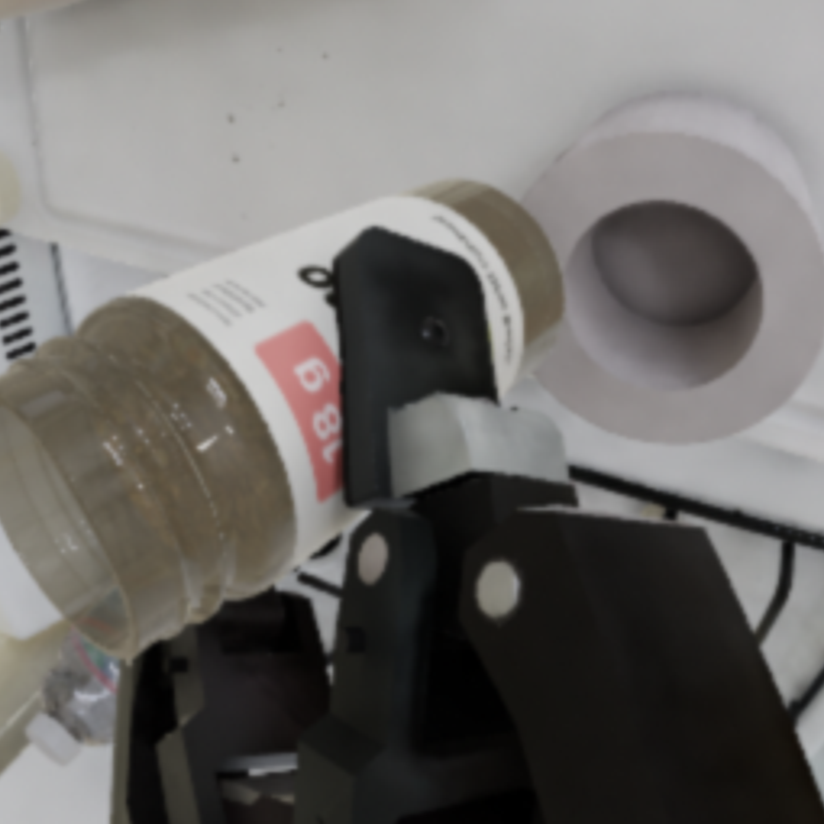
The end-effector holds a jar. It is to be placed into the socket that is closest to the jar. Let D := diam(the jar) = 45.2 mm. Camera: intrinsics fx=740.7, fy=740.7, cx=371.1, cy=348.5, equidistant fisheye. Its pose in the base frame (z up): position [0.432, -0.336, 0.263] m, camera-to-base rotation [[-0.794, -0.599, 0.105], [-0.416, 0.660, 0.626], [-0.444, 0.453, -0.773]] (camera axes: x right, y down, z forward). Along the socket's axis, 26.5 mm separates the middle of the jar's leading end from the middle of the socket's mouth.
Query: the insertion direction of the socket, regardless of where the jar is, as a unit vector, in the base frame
[0.00, 0.00, -1.00]

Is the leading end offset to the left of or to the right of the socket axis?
left

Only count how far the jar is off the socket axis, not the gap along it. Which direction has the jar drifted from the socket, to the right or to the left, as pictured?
It has drifted to the left.

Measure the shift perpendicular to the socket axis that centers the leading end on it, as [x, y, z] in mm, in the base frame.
[-37.7, -11.7, 0.0]

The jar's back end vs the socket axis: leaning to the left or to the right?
left

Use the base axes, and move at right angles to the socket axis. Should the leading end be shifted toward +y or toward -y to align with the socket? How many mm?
-y, 11.7 mm
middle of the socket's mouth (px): (661, 300)
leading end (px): (472, 281)
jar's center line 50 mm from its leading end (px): (313, 372)
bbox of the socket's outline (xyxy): [563, 201, 763, 390]
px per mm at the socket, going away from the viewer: 3.9
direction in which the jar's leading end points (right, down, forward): [0.61, -0.36, 0.70]
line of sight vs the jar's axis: 36°
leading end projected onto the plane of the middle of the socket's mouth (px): (508, 240)
